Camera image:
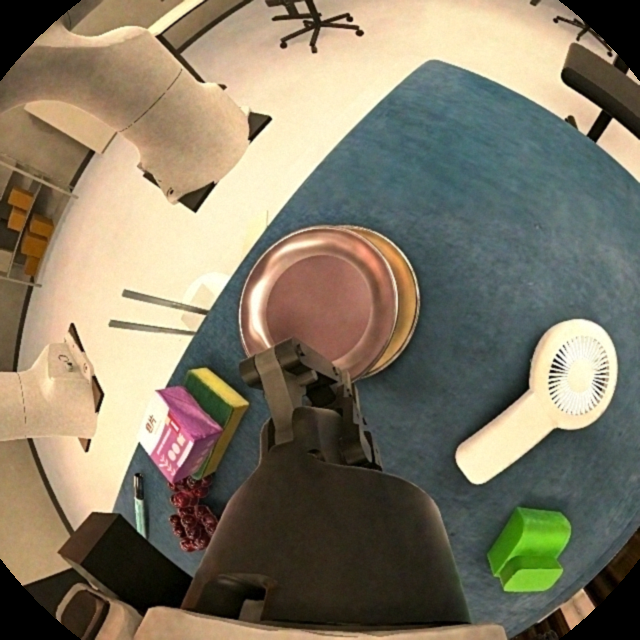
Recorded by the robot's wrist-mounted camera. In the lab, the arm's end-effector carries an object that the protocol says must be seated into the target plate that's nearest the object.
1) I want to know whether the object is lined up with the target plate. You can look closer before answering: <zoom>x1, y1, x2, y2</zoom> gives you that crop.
<zoom>160, 170, 480, 490</zoom>
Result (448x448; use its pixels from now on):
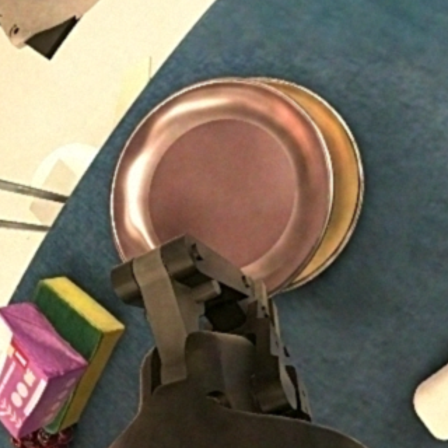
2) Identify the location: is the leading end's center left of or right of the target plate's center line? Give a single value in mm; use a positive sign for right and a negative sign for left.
-16
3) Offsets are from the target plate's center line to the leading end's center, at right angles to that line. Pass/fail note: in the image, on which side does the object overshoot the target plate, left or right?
Left
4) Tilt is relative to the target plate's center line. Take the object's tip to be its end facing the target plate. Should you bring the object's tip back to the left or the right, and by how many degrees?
The left, 3°
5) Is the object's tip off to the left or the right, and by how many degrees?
The right, 3°
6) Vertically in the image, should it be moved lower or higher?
Higher
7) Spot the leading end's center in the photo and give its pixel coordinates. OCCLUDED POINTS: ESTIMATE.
(217,193)
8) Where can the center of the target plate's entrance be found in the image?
(246,181)
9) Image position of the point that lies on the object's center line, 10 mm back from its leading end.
(210,189)
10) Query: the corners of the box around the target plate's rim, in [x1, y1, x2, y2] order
[149, 81, 357, 292]
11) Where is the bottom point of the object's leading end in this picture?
(215,287)
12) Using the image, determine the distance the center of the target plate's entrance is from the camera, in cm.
23.4 cm
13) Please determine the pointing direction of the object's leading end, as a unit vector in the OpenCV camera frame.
[0.35, 0.16, 0.92]
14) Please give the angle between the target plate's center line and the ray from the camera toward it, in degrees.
18°
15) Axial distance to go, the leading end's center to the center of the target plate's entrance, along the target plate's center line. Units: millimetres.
Unclear at this size: probably 1 to 25 mm. A closer look would settle it.
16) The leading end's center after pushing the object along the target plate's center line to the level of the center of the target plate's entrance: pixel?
(221,195)
